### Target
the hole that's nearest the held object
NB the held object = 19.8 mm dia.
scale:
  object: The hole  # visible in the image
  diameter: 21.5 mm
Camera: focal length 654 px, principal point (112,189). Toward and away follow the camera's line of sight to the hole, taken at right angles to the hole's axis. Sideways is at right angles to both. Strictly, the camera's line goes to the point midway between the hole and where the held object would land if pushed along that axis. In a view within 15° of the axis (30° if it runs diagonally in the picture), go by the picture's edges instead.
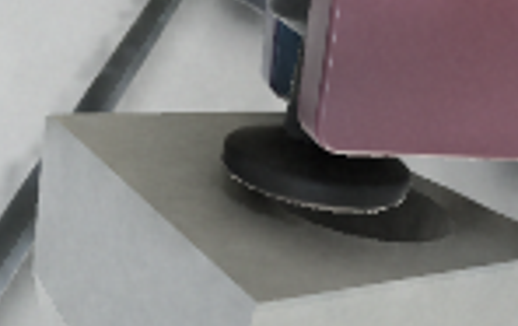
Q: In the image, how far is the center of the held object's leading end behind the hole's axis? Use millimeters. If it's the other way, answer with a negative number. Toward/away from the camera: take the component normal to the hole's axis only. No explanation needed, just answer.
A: -4
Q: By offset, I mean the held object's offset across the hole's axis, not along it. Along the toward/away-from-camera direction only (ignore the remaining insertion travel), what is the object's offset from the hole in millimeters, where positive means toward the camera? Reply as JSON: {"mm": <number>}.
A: {"mm": 4}
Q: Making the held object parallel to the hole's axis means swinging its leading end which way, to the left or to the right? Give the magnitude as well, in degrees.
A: 1 deg left
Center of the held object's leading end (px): (309,177)
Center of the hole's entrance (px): (352,198)
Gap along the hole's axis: 3 mm
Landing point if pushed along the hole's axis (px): (304,199)
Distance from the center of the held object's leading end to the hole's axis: 7 mm
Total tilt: 1 deg
